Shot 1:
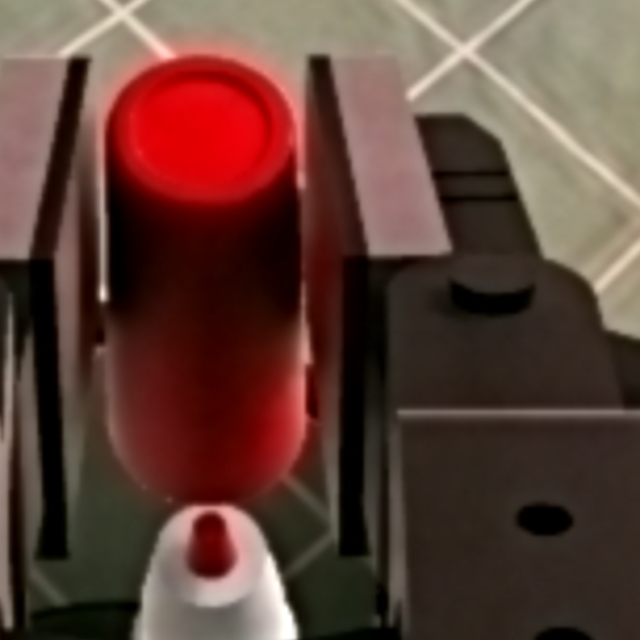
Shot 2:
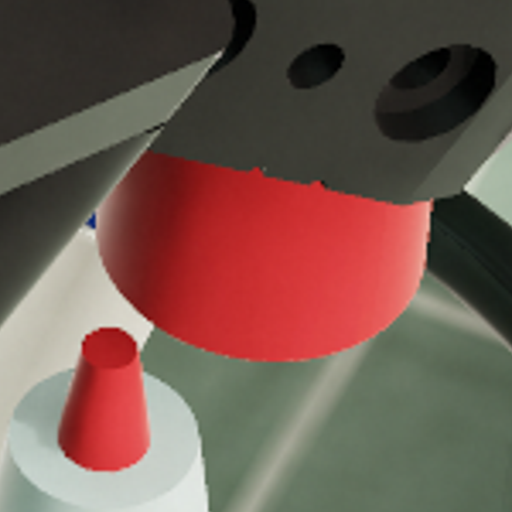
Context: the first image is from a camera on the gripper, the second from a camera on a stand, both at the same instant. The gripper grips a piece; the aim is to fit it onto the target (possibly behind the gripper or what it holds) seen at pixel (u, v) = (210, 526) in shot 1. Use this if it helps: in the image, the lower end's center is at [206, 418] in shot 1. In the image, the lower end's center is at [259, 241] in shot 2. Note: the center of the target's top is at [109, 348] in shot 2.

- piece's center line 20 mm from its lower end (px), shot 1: [204, 303]
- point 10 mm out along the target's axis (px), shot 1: [208, 483]
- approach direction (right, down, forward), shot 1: [-0.02, 0.63, 0.78]
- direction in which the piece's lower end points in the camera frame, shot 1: [-0.02, 0.66, 0.75]
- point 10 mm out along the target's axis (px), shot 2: [118, 219]
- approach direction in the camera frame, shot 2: [-0.03, 0.66, 0.75]
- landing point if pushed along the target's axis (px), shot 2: [254, 306]
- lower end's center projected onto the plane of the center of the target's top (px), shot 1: [207, 441]

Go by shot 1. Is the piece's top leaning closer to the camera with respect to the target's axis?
no

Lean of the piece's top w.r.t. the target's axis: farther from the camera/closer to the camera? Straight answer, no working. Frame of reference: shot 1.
farther

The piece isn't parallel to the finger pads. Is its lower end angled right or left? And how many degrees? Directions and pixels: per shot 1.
0 degrees

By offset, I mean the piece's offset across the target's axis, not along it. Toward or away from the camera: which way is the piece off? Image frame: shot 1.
Away from the camera

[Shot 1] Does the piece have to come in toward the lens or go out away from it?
in
